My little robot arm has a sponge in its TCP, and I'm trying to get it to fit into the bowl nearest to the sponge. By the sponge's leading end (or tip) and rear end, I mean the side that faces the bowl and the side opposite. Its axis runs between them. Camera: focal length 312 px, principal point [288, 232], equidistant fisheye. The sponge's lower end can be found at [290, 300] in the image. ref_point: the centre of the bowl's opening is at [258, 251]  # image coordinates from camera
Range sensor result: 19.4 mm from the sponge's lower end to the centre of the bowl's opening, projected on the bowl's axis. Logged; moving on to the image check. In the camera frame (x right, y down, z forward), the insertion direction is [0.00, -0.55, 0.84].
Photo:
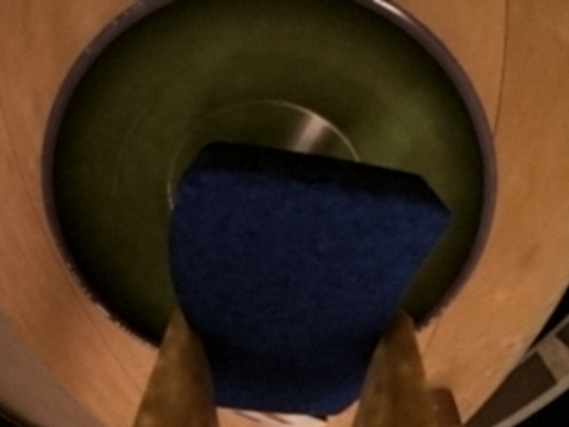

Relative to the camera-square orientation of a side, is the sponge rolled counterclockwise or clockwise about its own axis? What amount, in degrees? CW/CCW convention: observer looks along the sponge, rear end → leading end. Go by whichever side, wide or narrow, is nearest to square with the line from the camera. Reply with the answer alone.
clockwise, 5.4°

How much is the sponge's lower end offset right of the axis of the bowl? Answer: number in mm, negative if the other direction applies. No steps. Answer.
13.4

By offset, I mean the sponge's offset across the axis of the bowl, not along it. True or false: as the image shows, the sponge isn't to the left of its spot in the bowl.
True

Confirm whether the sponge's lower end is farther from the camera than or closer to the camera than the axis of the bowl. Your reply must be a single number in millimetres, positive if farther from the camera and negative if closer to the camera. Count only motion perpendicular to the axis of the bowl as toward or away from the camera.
7.4

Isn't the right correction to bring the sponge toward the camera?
Yes
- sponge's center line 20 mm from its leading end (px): [290, 343]
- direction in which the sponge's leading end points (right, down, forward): [0.00, -0.56, 0.83]
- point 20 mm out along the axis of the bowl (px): [254, 285]
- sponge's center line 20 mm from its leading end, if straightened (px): [290, 343]
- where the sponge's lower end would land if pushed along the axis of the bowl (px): [290, 267]
